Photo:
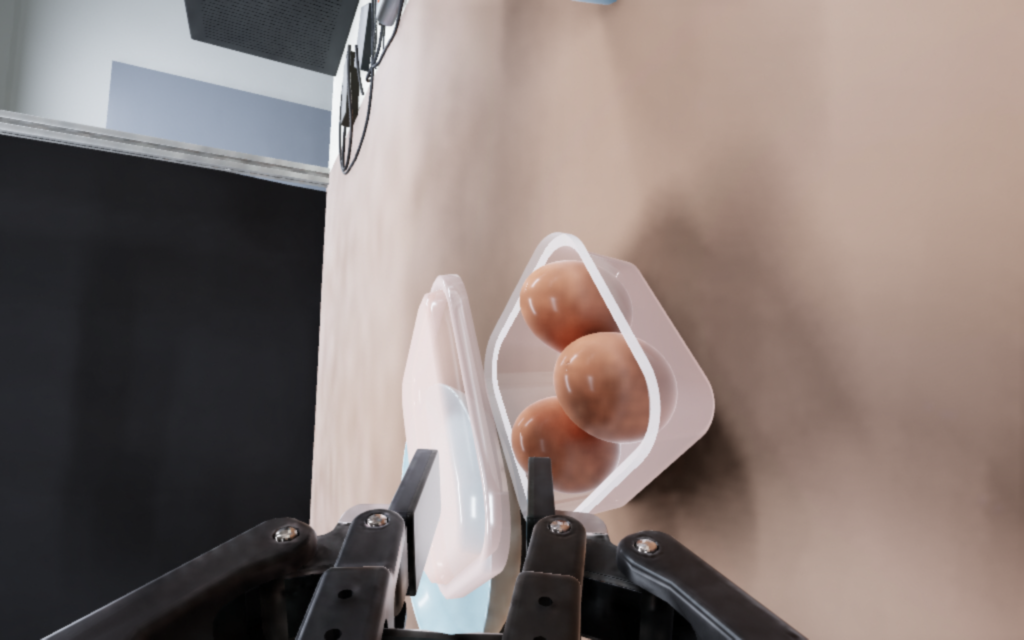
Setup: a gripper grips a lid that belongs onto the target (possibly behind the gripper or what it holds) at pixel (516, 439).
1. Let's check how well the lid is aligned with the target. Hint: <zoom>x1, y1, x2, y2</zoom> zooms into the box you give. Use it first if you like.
<zoom>250, 210, 680, 640</zoom>
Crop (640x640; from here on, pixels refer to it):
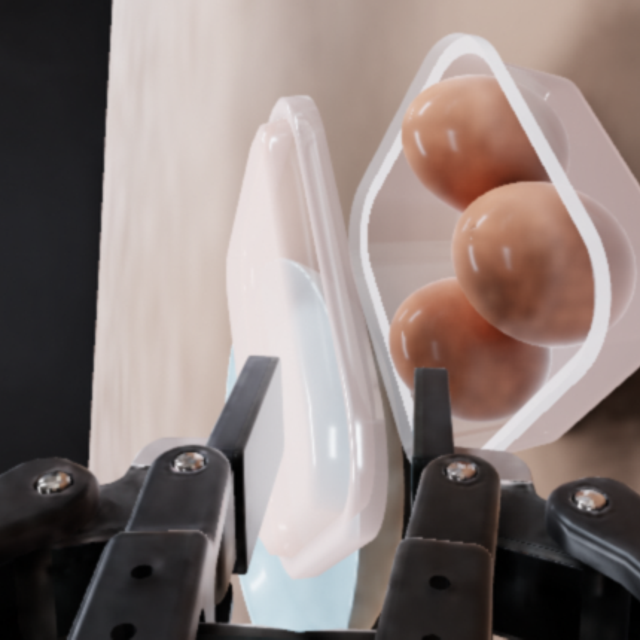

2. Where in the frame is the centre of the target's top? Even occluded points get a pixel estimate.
[396, 341]

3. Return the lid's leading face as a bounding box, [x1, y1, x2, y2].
[254, 56, 406, 587]

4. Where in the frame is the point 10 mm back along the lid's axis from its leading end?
[266, 343]

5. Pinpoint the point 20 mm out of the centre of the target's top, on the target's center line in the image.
[328, 344]

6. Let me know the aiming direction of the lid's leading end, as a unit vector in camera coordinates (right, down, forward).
[0.94, -0.03, 0.34]

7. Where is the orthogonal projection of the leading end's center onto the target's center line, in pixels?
[305, 345]

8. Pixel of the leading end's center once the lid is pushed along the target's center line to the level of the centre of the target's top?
[395, 334]

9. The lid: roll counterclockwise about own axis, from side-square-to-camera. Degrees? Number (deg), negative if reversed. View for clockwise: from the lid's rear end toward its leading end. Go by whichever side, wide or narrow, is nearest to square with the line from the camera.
20

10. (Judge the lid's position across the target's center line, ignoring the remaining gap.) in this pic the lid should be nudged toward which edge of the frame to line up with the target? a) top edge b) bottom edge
b

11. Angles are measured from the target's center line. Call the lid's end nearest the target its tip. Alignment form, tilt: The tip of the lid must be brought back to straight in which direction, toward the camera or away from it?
The tip must be brought back 8° away from the camera.

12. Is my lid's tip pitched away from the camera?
No.

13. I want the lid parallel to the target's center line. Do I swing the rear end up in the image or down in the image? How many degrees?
up, 4 deg
